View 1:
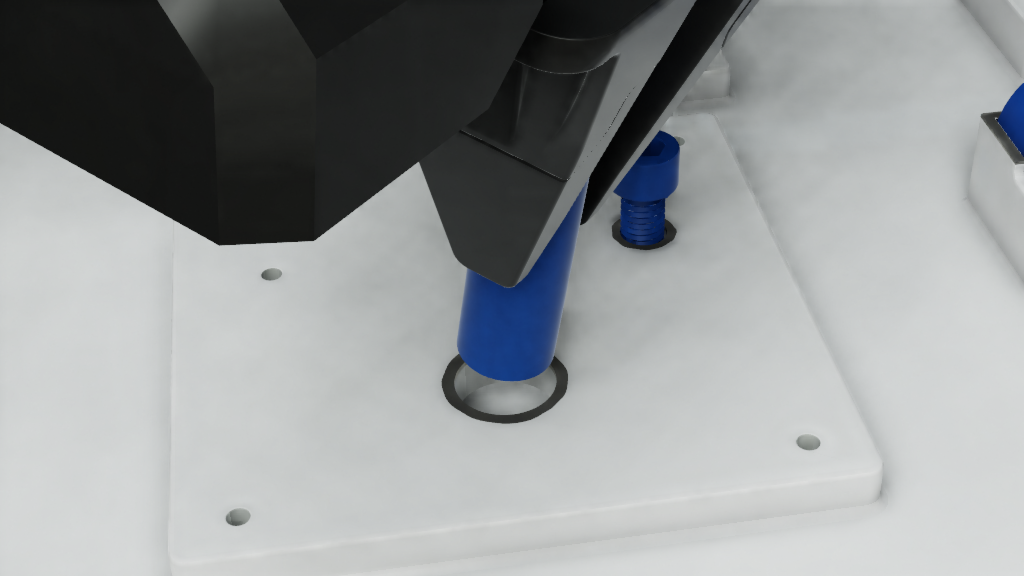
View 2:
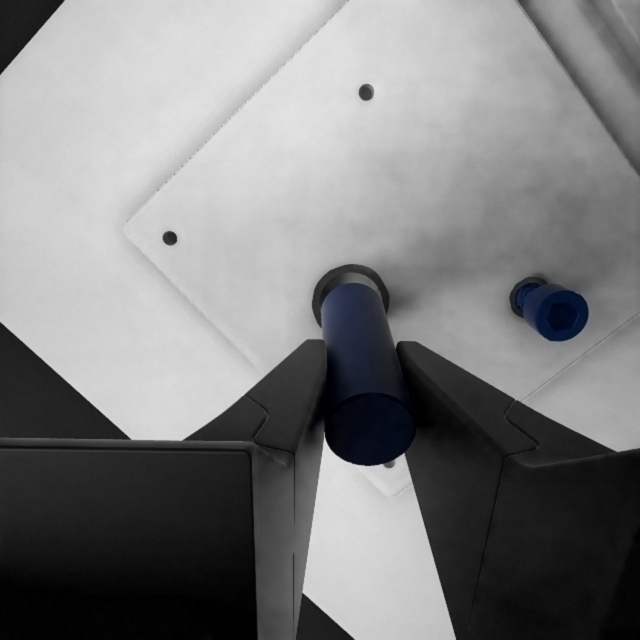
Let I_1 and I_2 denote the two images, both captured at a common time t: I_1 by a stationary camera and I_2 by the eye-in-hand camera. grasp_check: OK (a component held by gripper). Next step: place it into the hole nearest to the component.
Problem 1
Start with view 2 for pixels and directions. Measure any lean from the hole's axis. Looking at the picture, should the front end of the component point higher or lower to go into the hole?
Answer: lower
